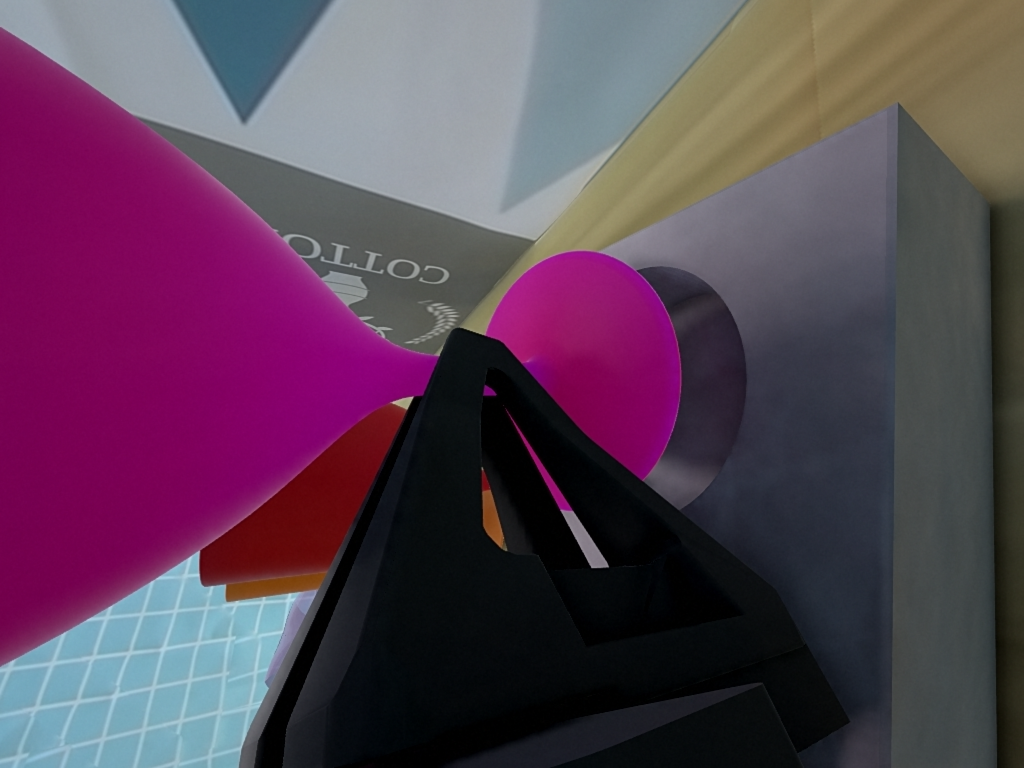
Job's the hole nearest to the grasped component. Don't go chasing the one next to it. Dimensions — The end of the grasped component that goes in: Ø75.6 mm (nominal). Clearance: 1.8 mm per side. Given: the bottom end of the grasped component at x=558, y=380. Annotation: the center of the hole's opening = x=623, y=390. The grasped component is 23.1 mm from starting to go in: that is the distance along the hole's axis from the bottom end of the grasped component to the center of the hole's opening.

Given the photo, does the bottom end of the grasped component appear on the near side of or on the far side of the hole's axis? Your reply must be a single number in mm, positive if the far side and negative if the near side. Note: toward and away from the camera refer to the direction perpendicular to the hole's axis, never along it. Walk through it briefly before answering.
Leading end at x=558, y=380, hole at x=623, y=390
Gap along the axis ≈ 23.1 mm
Pushed straight in, it lands at x=616, y=390
Its miss has a component of 7.0 px to the far side
Scale that way ≈ 2.17 px/mm
Offset = 7.0 / 2.17 = 3.2 mm
Final answer: 3.2

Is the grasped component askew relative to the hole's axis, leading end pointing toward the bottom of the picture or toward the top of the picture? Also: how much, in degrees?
up, 5°

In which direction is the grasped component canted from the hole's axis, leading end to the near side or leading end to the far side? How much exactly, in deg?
far side, 15°
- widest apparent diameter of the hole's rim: 257 px
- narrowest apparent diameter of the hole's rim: 189 px
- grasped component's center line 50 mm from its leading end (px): x=405, y=374
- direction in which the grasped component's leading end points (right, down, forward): [0.75, 0.02, 0.67]
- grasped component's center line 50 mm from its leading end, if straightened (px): x=389, y=352
